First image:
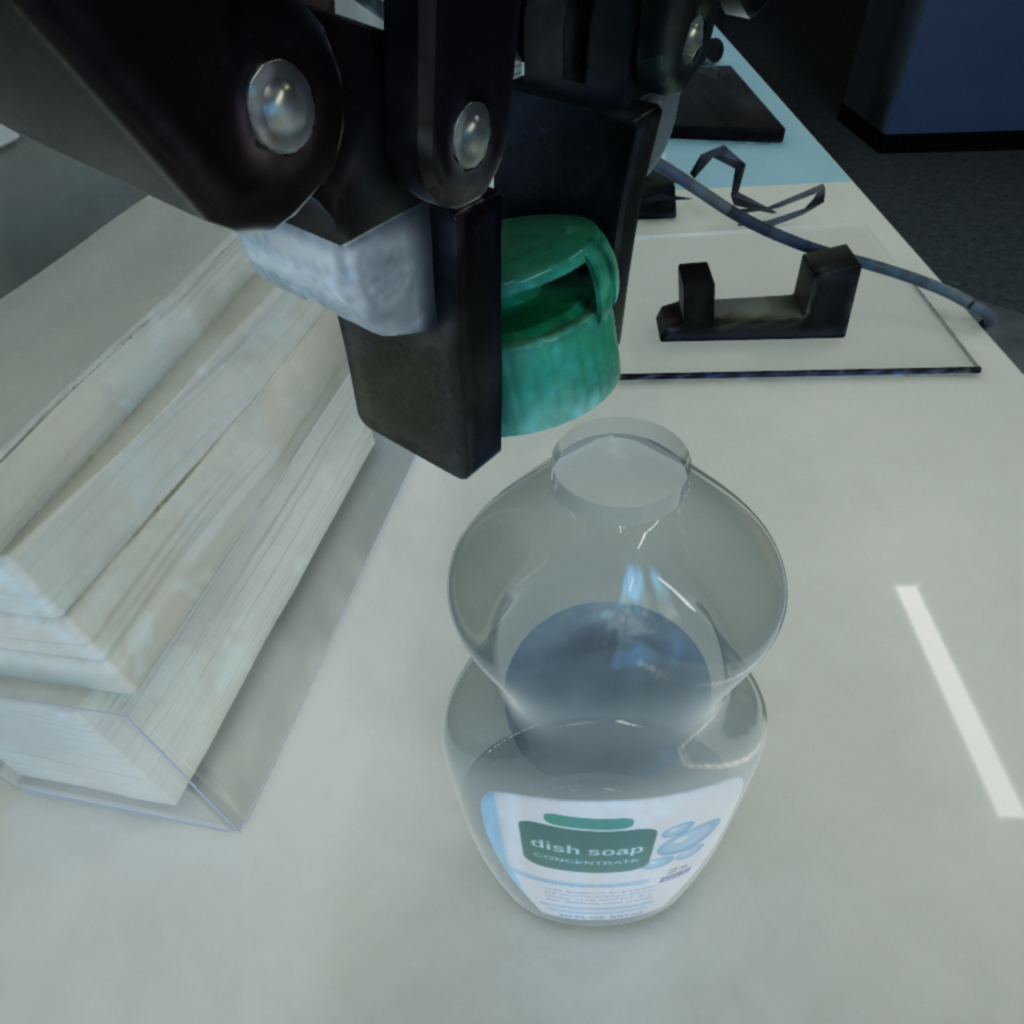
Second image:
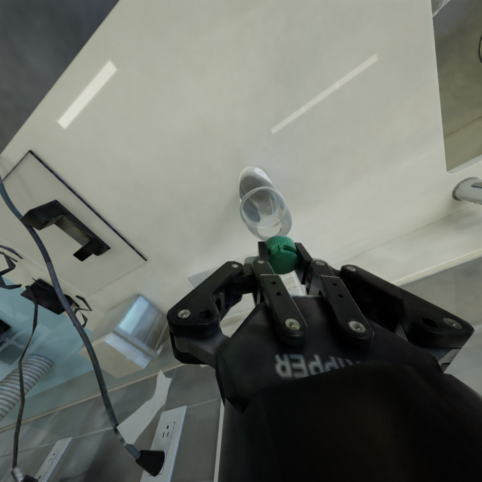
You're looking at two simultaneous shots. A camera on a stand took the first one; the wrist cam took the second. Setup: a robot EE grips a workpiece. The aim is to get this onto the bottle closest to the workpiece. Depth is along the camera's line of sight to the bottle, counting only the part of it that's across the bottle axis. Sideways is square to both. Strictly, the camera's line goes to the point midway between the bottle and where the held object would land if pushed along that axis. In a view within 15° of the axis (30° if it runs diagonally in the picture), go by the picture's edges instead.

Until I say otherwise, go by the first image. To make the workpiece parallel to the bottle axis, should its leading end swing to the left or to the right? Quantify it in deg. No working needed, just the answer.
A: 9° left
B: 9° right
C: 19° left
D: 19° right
A
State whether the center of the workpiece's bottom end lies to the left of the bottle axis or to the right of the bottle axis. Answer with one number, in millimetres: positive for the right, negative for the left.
-15
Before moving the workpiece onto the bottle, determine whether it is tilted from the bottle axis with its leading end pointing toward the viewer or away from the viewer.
Toward
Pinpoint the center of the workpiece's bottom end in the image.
[524, 384]
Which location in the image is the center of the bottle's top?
[619, 477]
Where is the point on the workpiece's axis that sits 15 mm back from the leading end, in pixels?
[503, 290]
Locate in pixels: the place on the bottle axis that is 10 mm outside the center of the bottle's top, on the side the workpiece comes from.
[622, 431]
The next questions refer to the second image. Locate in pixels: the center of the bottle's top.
[269, 226]
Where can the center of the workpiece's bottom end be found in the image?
[278, 247]
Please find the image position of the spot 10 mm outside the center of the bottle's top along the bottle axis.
[270, 230]
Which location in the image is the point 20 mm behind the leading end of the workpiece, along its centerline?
[281, 263]
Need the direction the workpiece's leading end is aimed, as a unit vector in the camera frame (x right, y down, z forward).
[0.03, -0.63, 0.77]
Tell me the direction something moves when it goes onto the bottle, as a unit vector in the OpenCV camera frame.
[0.02, -0.48, 0.88]
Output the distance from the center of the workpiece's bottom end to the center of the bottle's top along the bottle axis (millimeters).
19 mm
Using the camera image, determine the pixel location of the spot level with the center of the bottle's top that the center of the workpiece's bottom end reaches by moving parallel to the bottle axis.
[275, 238]
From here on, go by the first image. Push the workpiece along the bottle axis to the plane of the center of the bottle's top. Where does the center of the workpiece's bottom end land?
[530, 475]
